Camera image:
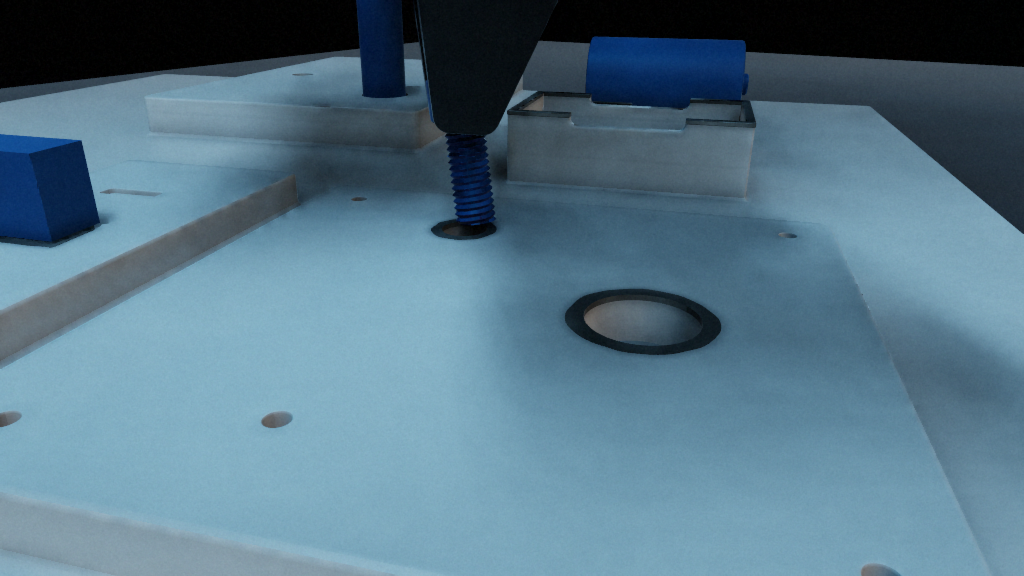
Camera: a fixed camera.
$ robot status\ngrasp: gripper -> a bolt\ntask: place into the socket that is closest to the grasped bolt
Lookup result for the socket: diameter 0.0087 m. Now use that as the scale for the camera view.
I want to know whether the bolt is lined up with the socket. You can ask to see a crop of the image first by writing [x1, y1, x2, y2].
[420, 120, 580, 280]
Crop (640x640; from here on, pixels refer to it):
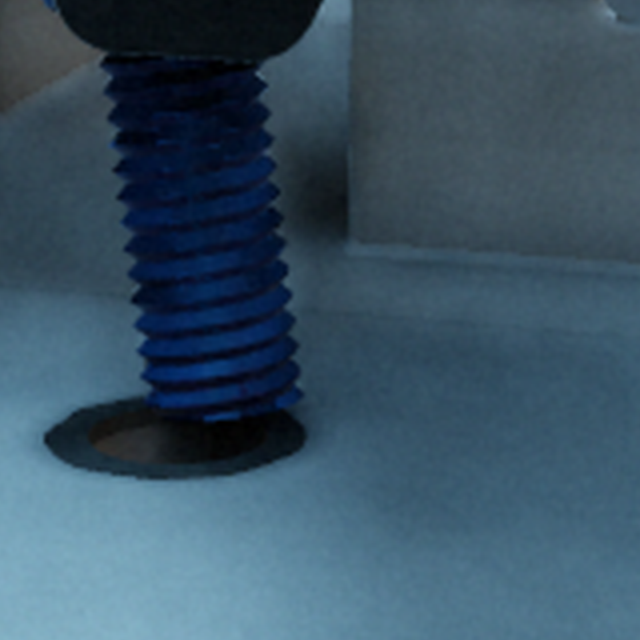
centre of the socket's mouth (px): x=177, y=435
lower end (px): x=225, y=404
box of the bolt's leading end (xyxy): [145, 385, 304, 423]
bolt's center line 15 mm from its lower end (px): x=186, y=99
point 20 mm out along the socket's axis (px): x=169, y=24
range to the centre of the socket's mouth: 14.3 cm
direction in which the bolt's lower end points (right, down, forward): [0.11, 0.95, 0.30]
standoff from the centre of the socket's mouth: 0.8 mm
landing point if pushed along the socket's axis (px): x=225, y=420
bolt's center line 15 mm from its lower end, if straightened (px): x=221, y=103
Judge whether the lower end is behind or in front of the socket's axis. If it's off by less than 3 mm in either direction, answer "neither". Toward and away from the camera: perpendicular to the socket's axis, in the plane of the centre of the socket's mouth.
neither
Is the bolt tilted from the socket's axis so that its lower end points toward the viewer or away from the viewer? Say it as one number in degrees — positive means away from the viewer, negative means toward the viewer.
-6
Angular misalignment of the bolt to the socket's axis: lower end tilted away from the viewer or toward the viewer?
toward
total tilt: 9 deg
